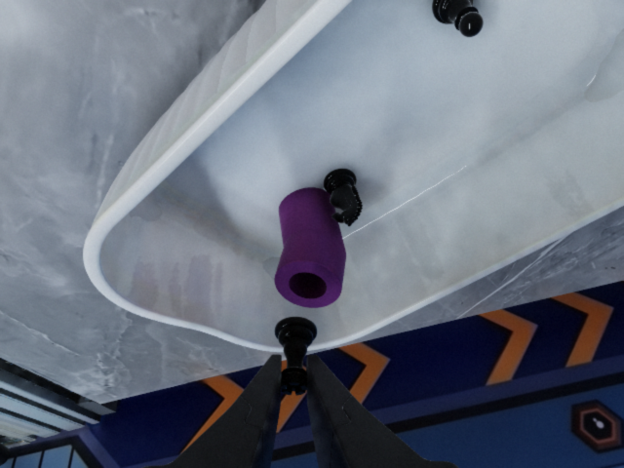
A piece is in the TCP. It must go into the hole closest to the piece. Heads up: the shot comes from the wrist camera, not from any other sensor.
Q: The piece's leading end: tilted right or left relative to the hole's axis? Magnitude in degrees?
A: 9° left
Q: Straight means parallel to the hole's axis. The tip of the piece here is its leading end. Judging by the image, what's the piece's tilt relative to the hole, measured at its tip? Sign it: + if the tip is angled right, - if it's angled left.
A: -9°
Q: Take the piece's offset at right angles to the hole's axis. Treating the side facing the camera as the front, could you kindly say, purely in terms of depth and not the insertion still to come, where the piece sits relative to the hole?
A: In front of it
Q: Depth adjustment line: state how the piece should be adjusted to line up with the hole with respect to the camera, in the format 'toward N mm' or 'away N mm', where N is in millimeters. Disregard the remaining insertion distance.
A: away 7.0 mm
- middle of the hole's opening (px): [307, 285]
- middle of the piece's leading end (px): [295, 328]
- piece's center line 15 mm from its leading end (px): [294, 358]
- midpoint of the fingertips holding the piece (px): [296, 360]
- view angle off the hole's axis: 48°
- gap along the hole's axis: 31.5 mm
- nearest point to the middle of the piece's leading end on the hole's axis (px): [296, 337]
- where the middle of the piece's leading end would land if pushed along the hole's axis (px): [307, 276]
